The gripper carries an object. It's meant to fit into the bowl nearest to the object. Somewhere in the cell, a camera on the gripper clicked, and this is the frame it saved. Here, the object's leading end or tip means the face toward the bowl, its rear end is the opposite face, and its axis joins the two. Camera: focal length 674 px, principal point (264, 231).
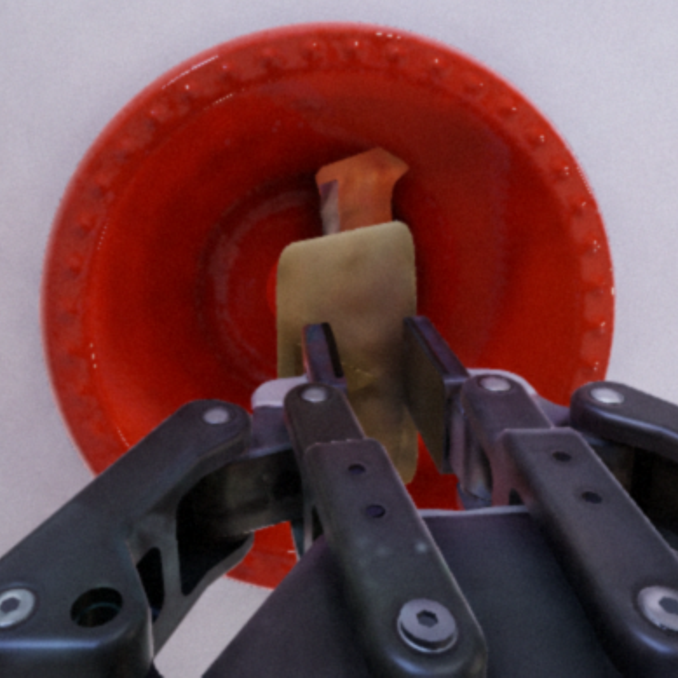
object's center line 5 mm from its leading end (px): (351, 362)
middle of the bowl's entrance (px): (338, 316)
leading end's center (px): (346, 356)

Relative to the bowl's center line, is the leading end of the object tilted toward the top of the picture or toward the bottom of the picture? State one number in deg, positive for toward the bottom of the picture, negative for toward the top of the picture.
-1.2

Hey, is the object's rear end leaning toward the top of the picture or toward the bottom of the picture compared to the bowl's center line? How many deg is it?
down, 1.2°
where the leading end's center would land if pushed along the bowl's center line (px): (346, 355)
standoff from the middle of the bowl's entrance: 1.0 mm

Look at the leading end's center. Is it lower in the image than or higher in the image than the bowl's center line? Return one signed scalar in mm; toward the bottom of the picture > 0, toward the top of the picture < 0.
10.2

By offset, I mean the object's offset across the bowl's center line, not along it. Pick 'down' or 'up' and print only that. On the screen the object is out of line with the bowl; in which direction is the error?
down
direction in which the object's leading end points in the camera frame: [-0.08, -0.09, 0.99]
